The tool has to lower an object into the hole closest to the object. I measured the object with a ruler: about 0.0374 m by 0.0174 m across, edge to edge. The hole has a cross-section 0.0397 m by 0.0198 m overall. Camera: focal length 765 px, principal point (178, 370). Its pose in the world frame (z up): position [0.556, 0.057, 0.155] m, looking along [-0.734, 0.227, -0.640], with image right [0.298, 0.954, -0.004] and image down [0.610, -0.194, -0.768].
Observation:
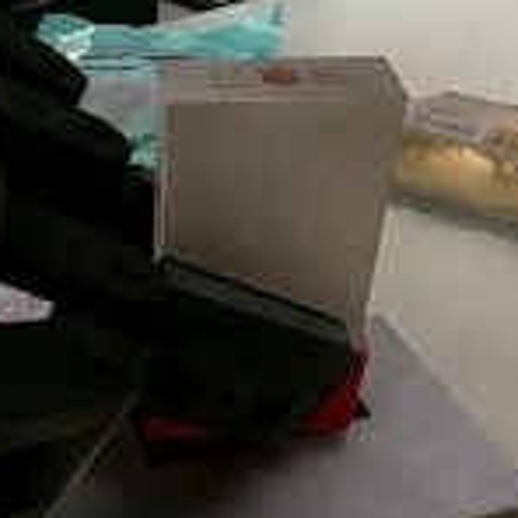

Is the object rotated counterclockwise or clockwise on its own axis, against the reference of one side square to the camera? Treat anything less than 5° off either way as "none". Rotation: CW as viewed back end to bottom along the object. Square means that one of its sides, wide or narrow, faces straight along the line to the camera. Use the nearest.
counterclockwise
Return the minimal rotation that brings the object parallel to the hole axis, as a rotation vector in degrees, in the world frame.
[-1, -6, 0]
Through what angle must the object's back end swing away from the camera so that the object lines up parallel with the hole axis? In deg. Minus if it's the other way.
6
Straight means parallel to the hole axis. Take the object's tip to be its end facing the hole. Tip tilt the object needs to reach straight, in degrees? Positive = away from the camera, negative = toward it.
-6°
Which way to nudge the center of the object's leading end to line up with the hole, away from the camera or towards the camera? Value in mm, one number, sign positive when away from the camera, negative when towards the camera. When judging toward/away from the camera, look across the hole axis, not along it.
0.1
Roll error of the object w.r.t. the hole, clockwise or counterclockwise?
clockwise
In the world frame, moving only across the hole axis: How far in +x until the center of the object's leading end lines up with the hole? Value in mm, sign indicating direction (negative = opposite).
-0.1
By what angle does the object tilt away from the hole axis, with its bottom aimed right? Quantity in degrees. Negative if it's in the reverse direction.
-2
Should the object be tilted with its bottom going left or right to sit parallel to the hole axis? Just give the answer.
right
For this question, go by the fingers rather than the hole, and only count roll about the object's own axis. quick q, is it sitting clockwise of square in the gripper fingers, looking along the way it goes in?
yes
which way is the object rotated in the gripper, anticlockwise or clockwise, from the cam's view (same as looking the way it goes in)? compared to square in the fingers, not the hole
clockwise
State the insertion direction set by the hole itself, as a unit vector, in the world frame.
[0.00, 0.00, -1.00]
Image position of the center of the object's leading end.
(243, 399)
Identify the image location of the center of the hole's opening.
(244, 403)
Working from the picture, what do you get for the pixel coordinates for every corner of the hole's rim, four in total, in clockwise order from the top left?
(130, 391), (316, 353), (361, 415), (159, 462)
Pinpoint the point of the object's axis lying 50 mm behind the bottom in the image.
(270, 165)
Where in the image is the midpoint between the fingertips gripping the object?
(269, 324)
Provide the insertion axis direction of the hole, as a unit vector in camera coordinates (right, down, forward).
[0.00, 0.77, 0.64]
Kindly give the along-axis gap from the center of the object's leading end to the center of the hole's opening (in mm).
1.2 mm
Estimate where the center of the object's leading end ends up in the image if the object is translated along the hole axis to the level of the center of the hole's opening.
(243, 403)
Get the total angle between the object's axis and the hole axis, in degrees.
6°
